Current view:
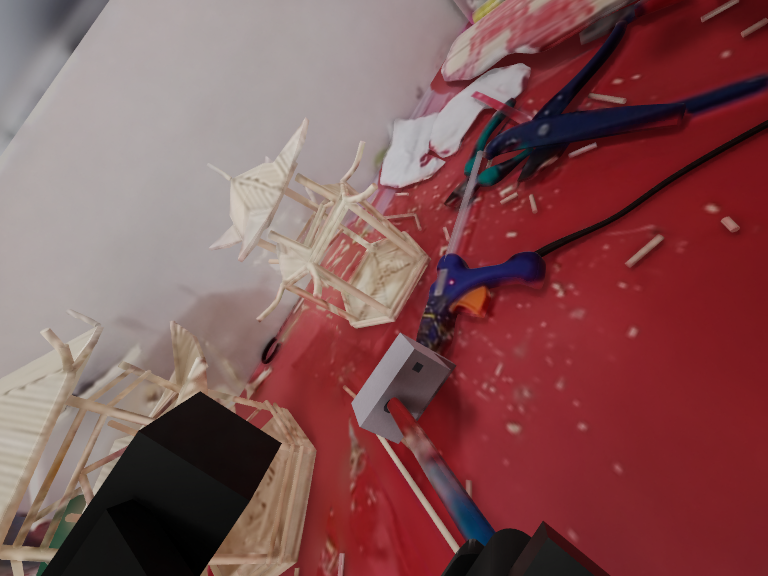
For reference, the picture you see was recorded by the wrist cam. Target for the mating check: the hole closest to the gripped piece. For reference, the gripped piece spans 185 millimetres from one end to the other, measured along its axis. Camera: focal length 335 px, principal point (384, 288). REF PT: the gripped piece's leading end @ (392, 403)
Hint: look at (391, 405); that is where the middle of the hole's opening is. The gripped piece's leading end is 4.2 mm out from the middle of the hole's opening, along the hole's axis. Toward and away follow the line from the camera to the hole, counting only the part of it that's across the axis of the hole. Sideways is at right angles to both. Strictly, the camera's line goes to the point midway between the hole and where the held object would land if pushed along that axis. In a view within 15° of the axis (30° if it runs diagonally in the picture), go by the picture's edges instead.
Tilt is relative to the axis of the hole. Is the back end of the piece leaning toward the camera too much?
No
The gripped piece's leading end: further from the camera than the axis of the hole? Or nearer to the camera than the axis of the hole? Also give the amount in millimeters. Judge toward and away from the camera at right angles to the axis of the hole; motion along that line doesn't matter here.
4.3 mm nearer
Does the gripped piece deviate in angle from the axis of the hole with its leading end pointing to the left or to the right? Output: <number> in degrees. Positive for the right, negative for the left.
-4
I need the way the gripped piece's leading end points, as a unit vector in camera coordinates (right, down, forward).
[-0.37, -0.27, 0.89]
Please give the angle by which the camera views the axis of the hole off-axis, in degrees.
38
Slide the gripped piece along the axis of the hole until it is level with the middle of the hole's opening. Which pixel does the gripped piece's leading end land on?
(391, 400)
